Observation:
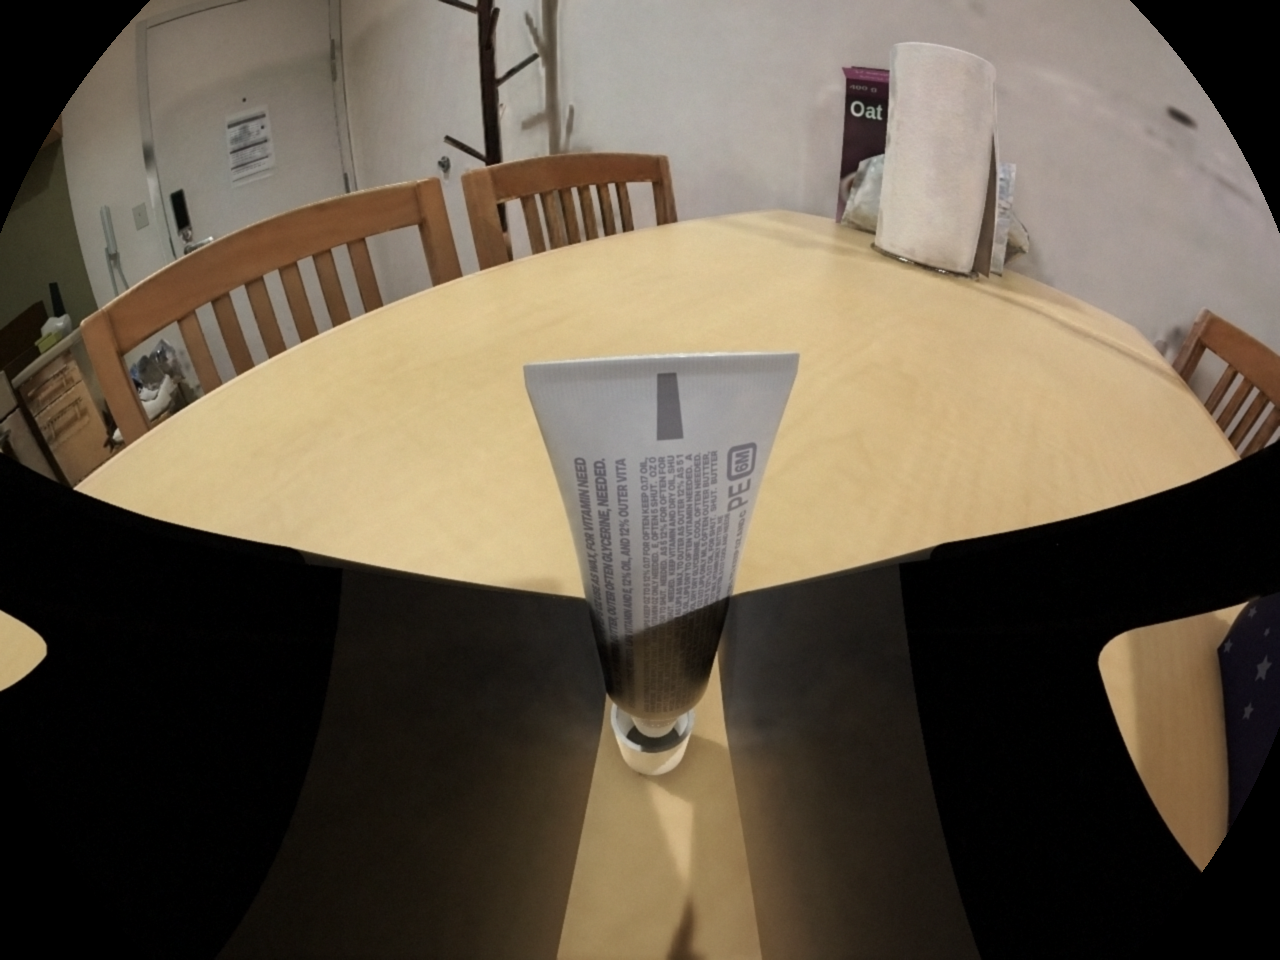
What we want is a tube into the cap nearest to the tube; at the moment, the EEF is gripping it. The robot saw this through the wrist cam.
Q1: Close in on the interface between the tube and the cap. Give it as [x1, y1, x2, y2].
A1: [520, 570, 720, 770]
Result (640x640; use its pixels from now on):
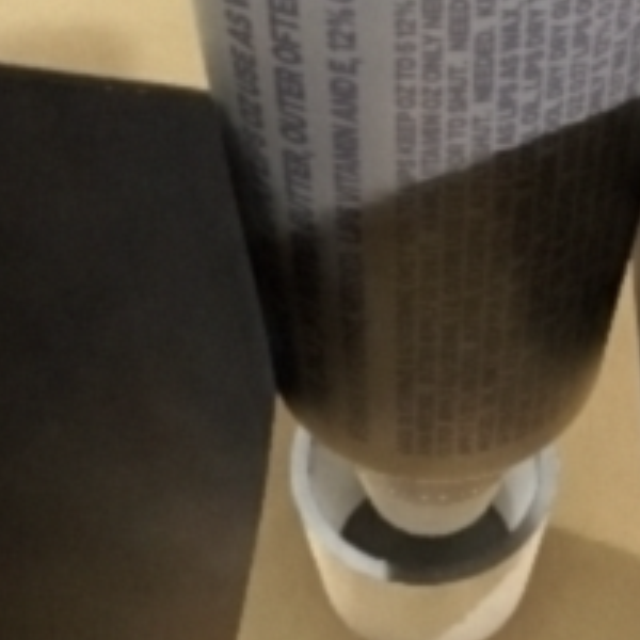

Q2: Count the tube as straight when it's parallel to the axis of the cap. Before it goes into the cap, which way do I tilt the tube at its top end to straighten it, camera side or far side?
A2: Camera side

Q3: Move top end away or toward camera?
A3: toward

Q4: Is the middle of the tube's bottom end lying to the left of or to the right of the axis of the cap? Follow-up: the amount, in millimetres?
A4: 0.4 mm right

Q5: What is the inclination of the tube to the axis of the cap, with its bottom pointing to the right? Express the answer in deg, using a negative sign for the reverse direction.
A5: -1

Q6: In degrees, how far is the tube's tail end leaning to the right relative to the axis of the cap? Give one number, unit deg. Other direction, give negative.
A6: 1

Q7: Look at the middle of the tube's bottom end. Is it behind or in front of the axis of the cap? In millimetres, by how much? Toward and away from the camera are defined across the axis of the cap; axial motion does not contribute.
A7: 1.9 mm in front

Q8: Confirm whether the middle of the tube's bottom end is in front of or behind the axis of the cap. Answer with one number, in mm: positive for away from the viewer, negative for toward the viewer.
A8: -1.9
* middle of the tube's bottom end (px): (430, 485)
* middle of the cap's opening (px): (424, 462)
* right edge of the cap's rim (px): (539, 463)
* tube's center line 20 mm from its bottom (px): (440, 288)
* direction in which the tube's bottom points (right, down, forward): [0.00, 0.83, 0.56]
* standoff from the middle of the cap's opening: 1.2 mm
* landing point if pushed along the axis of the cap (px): (430, 493)
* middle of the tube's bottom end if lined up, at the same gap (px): (424, 454)
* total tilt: 5°
